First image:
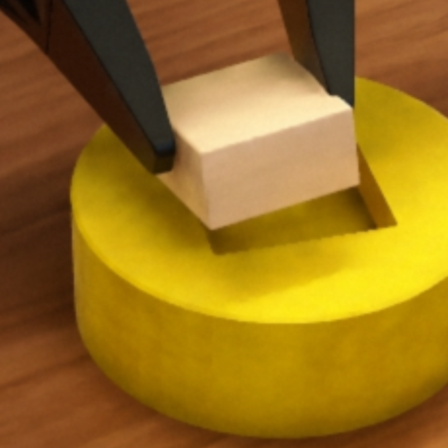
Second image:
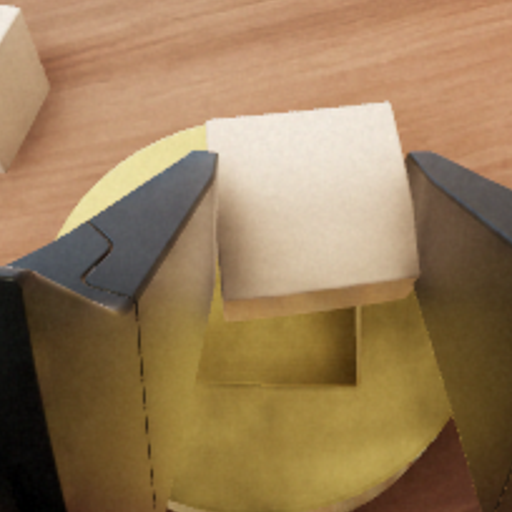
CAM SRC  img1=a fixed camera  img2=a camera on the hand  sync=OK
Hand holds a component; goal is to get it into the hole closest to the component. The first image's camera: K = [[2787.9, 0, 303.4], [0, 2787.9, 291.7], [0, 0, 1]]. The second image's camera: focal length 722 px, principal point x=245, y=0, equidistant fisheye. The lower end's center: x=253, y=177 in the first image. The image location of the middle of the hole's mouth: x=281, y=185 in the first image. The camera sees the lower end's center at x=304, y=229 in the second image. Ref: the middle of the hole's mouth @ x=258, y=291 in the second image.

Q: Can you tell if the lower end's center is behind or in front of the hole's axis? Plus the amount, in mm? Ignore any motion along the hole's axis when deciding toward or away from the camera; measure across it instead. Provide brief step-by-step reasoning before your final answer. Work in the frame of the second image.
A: The second image: lower end at x=304, y=229, hole at x=258, y=291
The first image: lower end at x=253, y=177, hole at x=281, y=185
Let g be the gap along the axis, d the offset away from the second image's camera, and s the offset to the right in the second image
s ≈ 7.9 mm
In the second image it looks 9.5 mm out along the axis: 0.41 g + 0.91 d - 0.07 s = 9.5
In the first image it looks 1.4 mm out along the axis: 0.8 g - 0.57 d - 0.2 s = 1.4
Solving: g = 8.8 mm, d = 7.1 mm
So: Behind, 7.1 mm

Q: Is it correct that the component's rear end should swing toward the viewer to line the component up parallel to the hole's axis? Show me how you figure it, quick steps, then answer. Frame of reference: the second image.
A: If it were straight, the component would be seen about 29° from end-on
It's seen about 19° from end-on
Its rear end leans 29 - 19 = 10° toward the viewer, so its lower end points away from the viewer
So: No

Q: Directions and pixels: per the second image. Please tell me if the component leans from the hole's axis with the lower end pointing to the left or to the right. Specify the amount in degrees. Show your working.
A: Lower end at x=304, y=229
10 mm back along its center line: x=310, y=208
If it were straight, that would be at x=305, y=197
The difference has a component of 3.8 px to the right
At about 6.62 px/mm, that's 3.8 / 6.62 = 0.6 mm
Its rear end leans asin(0.6 / 10) = 3° that way, so its lower end points to the left
So: Left, 3 degrees

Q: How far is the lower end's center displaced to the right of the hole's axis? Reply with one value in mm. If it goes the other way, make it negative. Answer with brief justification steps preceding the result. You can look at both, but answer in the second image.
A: Lower end at x=304, y=229, hole at x=258, y=291
Gap along the axis ≈ 8.9 mm
Pushed straight in, it lands at x=304, y=253
Its miss has a component of 46.6 px to the right
Scale that way ≈ 5.89 px/mm
Offset = 46.6 / 5.89 = 7.9 mm
So: 7.9

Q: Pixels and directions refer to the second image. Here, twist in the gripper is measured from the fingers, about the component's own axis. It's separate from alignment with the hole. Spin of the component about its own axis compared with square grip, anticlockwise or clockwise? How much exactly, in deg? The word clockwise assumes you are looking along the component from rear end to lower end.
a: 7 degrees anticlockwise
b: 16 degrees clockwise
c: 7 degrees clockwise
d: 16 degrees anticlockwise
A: a

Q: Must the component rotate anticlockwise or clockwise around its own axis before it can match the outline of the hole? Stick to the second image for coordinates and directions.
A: Clockwise

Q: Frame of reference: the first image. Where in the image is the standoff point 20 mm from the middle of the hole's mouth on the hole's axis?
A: x=283, y=95

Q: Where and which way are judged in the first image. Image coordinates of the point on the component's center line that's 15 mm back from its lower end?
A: x=243, y=101

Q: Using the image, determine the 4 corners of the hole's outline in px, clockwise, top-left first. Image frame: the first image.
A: x=168, y=146, x=344, y=119, x=399, y=225, x=214, y=256

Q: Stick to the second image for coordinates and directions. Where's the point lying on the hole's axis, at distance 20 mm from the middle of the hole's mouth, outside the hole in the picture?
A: x=253, y=236

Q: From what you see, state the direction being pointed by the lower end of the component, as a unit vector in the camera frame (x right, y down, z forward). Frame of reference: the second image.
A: [-0.01, 0.59, 0.81]

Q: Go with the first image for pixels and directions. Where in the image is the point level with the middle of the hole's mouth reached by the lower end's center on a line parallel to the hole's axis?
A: x=252, y=216

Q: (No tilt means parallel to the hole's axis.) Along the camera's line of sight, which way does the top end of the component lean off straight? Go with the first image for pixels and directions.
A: Away from the camera
